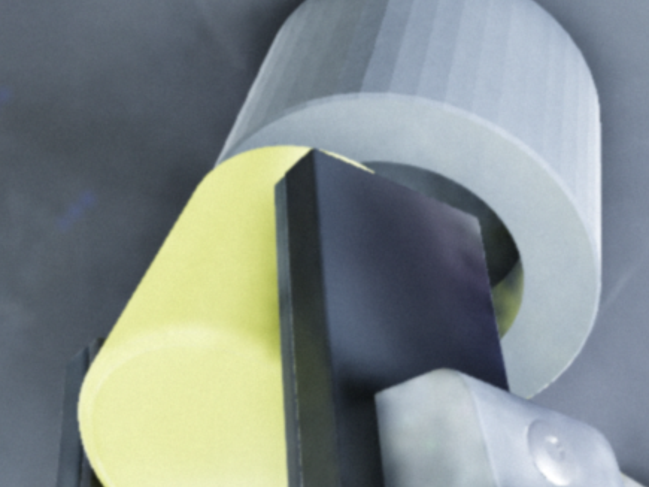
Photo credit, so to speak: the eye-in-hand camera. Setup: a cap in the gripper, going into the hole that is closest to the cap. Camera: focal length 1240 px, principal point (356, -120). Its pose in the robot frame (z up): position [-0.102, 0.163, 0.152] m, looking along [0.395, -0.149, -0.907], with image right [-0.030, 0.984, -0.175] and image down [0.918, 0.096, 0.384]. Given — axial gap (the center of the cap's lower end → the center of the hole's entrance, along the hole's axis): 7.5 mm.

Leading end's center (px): (310, 258)
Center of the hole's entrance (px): (392, 271)
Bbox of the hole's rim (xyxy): [264, 161, 523, 373]
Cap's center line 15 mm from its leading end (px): (269, 352)
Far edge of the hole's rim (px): (364, 366)
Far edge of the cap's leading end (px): (286, 354)
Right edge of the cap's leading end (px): (437, 303)
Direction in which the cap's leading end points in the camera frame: [0.25, -0.37, 0.89]
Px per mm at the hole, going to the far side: 6.5
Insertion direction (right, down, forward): [0.17, -0.38, 0.91]
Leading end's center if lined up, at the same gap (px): (382, 315)
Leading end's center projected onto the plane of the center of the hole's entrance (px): (323, 216)
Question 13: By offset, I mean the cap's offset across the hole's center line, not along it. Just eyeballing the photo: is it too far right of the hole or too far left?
It's too far left.
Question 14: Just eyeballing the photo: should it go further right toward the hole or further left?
It should go further right.
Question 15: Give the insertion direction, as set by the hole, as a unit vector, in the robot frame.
[0.00, 0.00, -1.00]
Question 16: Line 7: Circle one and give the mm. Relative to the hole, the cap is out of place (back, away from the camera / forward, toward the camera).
Forward, toward the camera, 5.1 mm
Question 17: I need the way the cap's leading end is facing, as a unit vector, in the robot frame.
[0.00, 0.07, -1.00]
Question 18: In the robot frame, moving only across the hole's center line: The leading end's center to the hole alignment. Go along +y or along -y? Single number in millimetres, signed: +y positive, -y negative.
+8.6
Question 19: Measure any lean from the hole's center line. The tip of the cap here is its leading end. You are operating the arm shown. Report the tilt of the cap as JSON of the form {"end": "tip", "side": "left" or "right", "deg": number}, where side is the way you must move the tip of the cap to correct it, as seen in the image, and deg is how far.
{"end": "tip", "side": "left", "deg": 4}
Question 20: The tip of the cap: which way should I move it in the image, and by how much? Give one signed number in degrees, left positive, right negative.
4°
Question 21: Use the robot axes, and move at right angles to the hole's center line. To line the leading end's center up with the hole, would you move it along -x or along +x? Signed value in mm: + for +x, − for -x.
+6.7
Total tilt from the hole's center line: 4°
